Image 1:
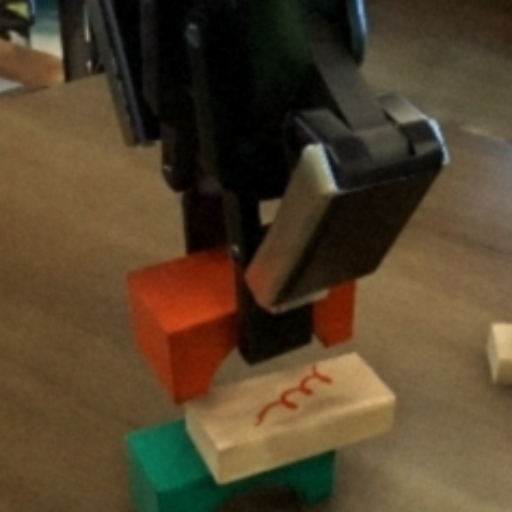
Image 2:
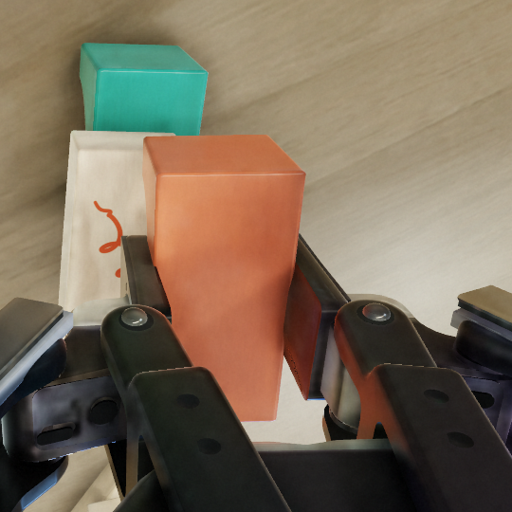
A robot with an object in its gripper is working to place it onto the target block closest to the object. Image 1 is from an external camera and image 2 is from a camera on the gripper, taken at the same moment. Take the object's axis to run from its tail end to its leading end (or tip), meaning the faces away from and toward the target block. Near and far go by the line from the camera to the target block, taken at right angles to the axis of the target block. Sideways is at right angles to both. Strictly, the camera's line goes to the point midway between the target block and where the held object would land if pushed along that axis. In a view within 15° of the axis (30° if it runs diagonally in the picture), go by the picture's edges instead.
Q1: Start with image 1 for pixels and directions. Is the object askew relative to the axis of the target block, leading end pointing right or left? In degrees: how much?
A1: 1.6° right
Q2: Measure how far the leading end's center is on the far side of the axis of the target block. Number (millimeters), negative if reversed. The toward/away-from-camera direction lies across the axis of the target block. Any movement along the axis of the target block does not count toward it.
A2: 11.2
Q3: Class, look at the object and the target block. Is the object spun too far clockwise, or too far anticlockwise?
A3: anticlockwise
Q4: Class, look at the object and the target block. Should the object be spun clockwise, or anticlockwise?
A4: clockwise
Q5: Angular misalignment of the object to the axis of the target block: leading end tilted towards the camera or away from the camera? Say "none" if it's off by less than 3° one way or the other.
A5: Away
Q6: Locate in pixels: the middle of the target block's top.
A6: [293, 395]
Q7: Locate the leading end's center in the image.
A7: [248, 342]
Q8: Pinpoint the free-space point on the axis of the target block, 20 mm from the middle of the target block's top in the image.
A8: [295, 344]
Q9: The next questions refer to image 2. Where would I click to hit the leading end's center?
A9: [199, 251]
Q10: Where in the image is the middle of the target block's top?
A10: [122, 257]
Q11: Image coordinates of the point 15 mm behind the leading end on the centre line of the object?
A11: [209, 277]
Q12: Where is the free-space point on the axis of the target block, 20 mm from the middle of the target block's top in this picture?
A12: [138, 297]
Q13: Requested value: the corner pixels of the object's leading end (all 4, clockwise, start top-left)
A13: [142, 135], [269, 133], [248, 353], [137, 355]
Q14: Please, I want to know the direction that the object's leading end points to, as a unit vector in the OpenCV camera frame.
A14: [-0.02, -0.40, 0.92]
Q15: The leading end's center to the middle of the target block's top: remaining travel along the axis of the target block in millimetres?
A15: 12.9 mm
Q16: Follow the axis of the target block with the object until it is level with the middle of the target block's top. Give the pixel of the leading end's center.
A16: [185, 228]
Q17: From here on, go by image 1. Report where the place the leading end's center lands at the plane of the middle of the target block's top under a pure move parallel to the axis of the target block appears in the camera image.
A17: [248, 374]
